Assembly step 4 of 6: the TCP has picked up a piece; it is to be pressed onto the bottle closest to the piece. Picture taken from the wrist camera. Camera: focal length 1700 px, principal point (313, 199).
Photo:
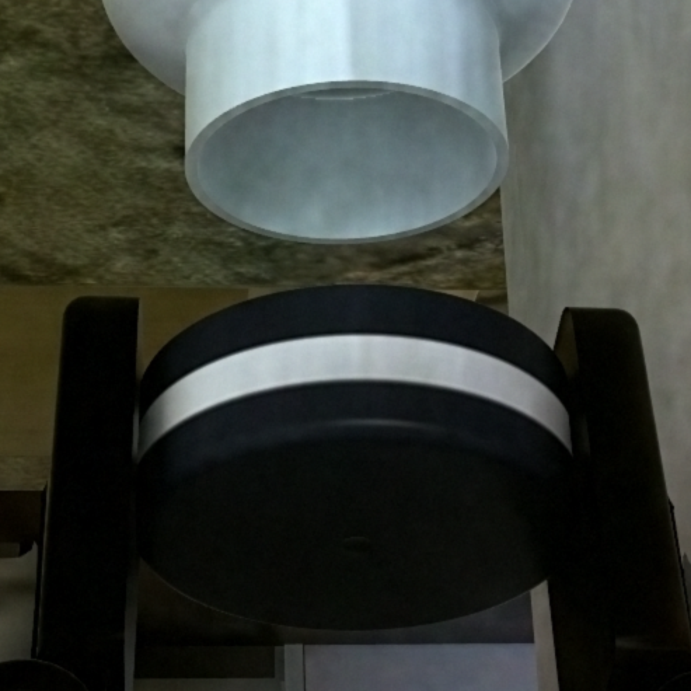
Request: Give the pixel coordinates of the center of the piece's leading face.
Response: (353, 402)

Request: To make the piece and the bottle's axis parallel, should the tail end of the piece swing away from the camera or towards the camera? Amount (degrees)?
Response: Away, 8.3°

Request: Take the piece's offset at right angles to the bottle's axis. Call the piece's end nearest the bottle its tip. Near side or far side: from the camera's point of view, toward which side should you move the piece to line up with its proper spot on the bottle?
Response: Near side

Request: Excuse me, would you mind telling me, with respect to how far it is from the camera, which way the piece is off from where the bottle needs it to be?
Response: Too far from the camera

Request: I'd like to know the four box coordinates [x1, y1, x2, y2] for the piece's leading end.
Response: [138, 280, 569, 501]

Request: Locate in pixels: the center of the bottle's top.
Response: (347, 168)

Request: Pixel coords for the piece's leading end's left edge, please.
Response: (139, 407)

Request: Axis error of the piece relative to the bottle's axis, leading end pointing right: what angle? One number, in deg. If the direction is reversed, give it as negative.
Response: 0.9

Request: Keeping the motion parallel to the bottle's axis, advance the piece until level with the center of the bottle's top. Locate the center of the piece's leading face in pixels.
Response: (344, 185)

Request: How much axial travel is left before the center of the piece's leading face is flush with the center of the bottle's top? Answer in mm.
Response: 23.1 mm

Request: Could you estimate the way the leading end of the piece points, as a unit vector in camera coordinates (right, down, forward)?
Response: [0.00, -0.79, 0.61]

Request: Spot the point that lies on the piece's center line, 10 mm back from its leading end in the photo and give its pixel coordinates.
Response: (355, 499)

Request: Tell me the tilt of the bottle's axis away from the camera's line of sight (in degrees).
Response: 59.9°
